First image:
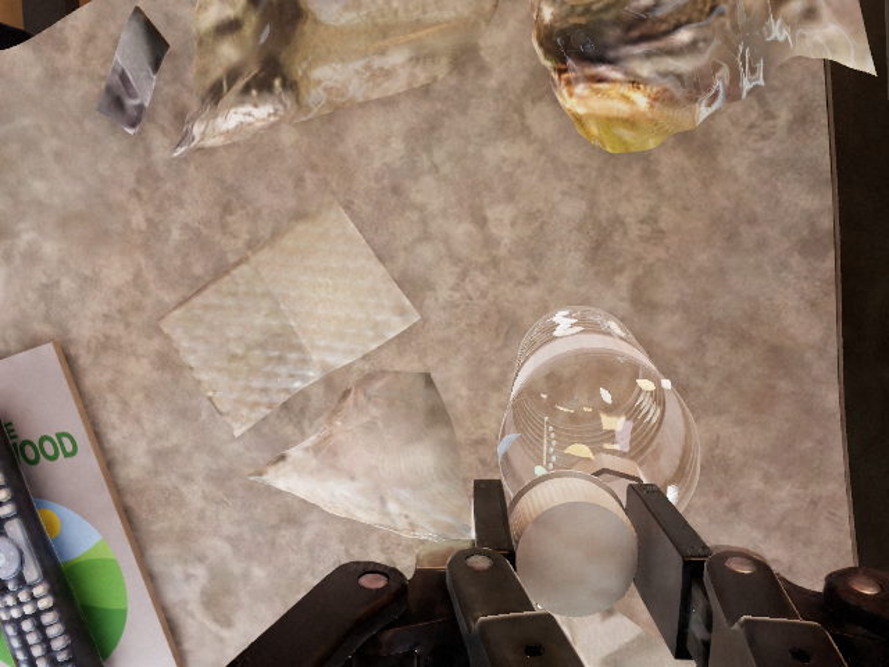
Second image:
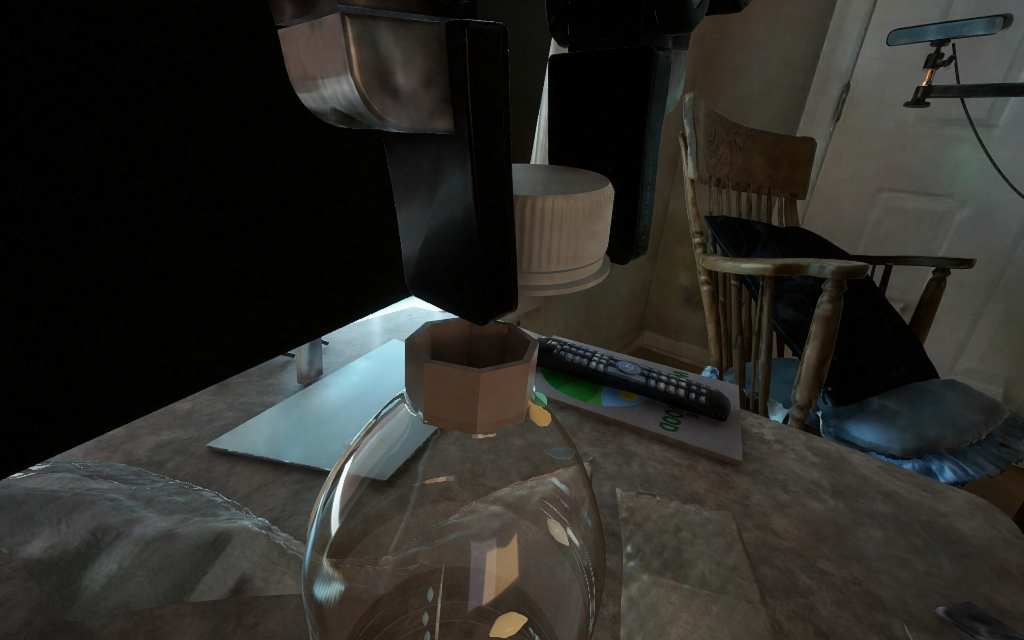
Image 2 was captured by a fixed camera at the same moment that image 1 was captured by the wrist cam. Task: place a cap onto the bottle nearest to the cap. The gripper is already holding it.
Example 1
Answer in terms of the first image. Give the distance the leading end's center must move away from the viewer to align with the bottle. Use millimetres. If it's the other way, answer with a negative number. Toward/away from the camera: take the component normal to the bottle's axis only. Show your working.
The first image: leading end at [564, 530], bottle at [609, 512]
The second image: leading end at [527, 262], bottle at [474, 340]
Let g be the gap along the axis, d the offset away from the first image's camera, and s the offset to the right in the first image
s ≈ -11.6 mm
In the first image it looks 2.5 mm out along the axis: 0.41 g + 0.91 d + 0.07 s = 2.5
In the second image it looks 15.5 mm out along the axis: 0.91 g + 0.26 d - 0.33 s = 15.5
Solving: g = 13.5 mm, d = -2.5 mm
=> 2.5

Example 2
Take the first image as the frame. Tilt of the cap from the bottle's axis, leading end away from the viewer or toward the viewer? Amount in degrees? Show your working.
If it were straight, the cap would be seen about 25° from end-on
It's seen about 25° from end-on
Its rear end leans 25 - 25 = 0°
=> 0 degrees

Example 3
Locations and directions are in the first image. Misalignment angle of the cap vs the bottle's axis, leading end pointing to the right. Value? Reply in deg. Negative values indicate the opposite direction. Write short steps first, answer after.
Leading end at [564, 530]
10 mm back along its center line: [572, 548]
If it were straight, that would be at [565, 550]
The difference has a component of 6.8 px to the right
At about 4.46 px/mm, that's 6.8 / 4.46 = 1.5 mm
Its rear end leans asin(1.5 / 10) = 9° that way, so its leading end points to the left
=> -9
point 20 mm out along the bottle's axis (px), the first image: [617, 549]
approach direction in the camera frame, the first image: [0.15, -0.16, 0.98]
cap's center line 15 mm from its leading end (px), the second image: [531, 180]
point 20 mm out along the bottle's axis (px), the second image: [481, 231]
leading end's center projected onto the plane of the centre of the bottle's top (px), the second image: [520, 327]
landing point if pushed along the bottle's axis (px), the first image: [563, 507]
